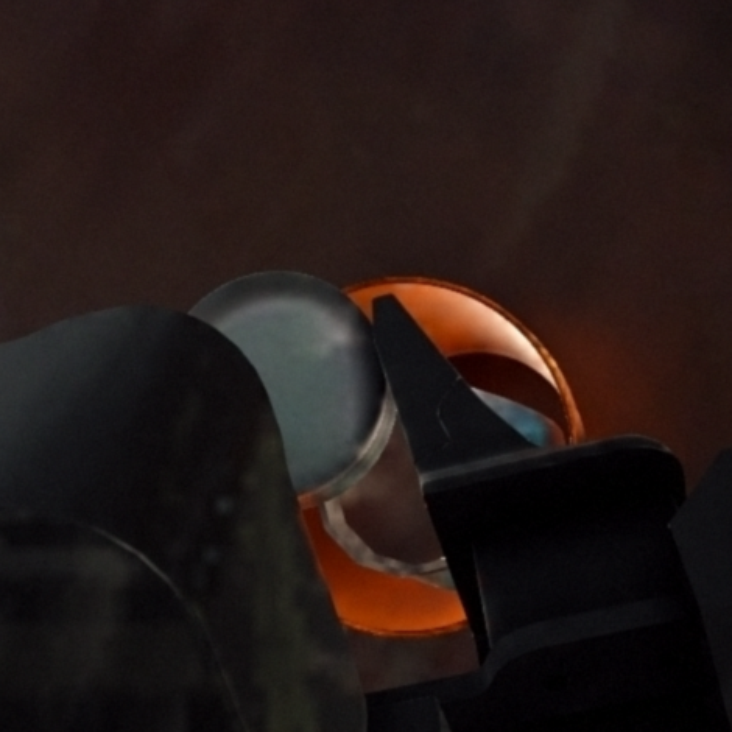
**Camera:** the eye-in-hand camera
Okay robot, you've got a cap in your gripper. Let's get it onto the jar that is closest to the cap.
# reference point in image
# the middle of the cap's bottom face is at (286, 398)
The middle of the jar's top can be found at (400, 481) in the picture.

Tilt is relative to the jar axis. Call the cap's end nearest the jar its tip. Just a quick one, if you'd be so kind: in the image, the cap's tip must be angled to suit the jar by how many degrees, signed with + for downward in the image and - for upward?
-10.2°
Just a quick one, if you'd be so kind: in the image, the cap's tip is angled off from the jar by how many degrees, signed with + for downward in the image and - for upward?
+10.2°
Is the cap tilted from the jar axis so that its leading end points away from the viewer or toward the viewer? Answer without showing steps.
away
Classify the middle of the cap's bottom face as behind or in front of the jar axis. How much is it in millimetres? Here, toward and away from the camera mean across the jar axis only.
19.1 mm behind
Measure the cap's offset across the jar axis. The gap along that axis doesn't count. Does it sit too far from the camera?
Yes.
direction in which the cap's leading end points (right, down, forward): [0.19, 0.26, 0.95]
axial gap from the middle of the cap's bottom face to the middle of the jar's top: 13.0 mm
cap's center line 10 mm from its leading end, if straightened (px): (264, 395)
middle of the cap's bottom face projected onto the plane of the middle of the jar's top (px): (311, 401)
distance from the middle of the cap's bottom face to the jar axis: 24.0 mm
